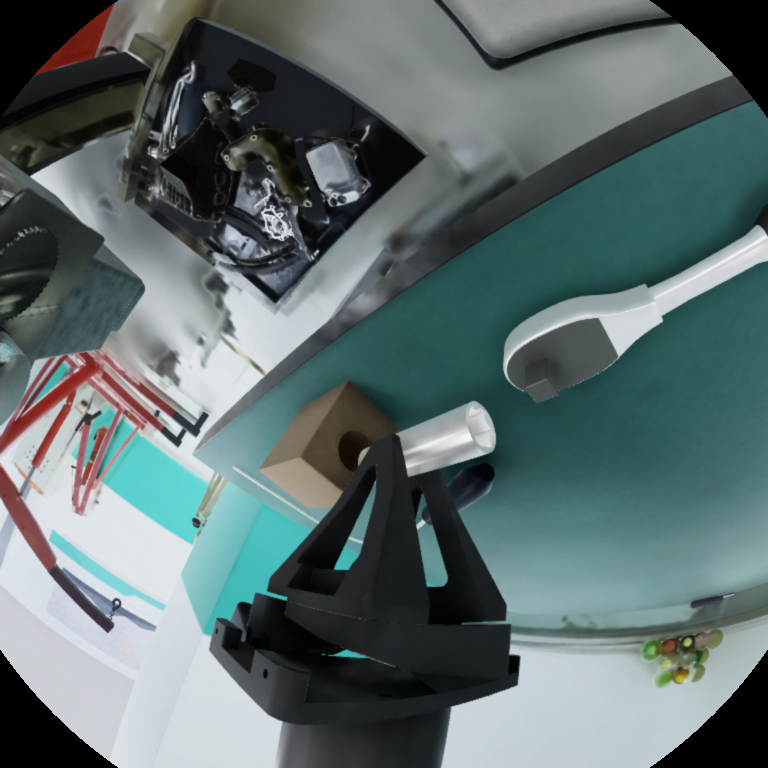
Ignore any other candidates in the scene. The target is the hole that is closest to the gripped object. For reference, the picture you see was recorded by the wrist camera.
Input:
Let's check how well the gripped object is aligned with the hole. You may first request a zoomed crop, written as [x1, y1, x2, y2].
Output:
[240, 360, 480, 600]
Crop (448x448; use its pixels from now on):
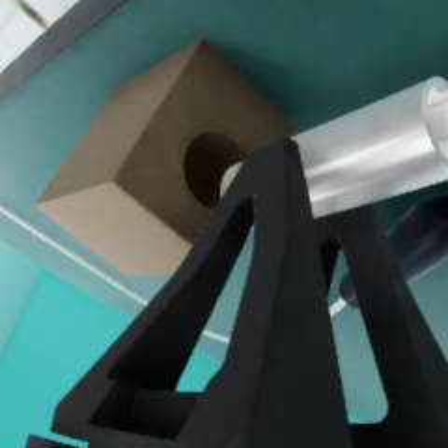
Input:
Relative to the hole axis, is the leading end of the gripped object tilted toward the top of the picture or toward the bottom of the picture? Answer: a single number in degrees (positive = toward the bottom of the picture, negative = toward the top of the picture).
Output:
+3.4
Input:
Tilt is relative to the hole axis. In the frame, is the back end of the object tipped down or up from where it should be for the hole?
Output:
up
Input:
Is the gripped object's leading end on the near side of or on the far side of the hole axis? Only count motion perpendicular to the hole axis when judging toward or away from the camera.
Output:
Far side
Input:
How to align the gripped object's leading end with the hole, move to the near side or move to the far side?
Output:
Near side
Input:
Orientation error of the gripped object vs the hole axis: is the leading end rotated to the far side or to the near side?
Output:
Near side
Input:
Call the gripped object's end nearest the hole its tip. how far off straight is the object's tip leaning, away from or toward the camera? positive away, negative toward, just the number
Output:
-2.3°
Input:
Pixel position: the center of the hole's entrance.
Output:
[217, 170]
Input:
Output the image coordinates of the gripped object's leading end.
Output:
[245, 196]
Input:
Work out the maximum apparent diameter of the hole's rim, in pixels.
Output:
81
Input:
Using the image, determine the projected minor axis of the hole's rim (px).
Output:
64
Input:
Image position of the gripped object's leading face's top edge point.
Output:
[235, 164]
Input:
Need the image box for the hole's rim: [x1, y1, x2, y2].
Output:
[183, 131, 249, 211]
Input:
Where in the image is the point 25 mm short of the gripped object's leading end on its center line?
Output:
[312, 174]
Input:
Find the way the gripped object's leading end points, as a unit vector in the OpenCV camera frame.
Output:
[-0.66, 0.38, 0.64]
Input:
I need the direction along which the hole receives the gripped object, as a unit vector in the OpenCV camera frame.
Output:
[-0.65, 0.32, 0.68]
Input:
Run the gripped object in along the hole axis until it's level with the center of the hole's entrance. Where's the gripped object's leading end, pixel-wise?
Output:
[235, 198]
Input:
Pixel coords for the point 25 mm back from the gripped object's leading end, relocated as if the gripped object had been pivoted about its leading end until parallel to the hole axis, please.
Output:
[311, 181]
